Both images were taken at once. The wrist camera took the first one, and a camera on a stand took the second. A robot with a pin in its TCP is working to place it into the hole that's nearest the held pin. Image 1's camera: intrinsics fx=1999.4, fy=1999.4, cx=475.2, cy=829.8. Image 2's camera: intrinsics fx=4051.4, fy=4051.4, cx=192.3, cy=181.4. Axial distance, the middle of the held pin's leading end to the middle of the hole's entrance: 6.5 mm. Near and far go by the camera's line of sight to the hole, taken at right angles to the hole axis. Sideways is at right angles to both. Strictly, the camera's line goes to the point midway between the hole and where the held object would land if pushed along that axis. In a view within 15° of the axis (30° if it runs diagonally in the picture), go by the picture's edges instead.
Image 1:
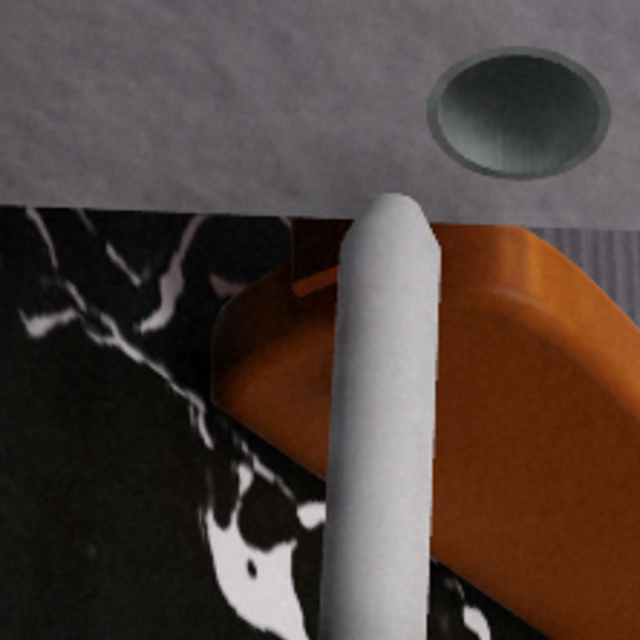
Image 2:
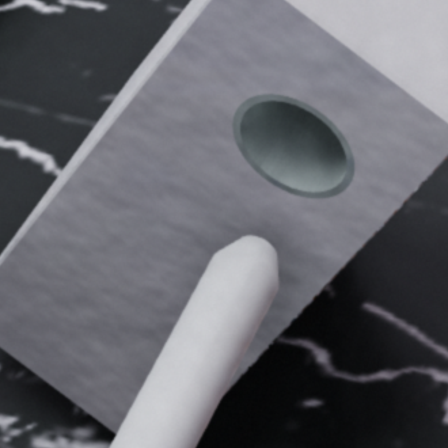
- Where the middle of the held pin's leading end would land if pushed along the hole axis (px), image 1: [396, 146]
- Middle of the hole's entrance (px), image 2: [293, 146]
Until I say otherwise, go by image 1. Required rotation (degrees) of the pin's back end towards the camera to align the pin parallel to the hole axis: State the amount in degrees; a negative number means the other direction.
4.6
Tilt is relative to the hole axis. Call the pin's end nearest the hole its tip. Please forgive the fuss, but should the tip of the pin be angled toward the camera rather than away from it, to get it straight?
No
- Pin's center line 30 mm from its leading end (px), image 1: [376, 544]
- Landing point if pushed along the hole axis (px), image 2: [284, 210]
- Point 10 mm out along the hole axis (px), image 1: [515, 215]
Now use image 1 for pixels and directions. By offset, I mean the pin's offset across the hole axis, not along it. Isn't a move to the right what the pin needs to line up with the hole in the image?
Yes
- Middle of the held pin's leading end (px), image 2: [258, 249]
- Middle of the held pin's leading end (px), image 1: [392, 208]
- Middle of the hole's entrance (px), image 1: [518, 116]
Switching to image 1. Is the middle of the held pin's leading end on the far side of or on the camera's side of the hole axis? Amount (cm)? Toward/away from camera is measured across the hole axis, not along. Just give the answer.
Far side, 0.42 cm
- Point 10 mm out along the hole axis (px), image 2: [252, 206]
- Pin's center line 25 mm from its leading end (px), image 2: [171, 413]
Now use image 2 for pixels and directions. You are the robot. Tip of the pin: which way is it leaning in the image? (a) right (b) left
b
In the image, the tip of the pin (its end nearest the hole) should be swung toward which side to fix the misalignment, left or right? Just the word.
right
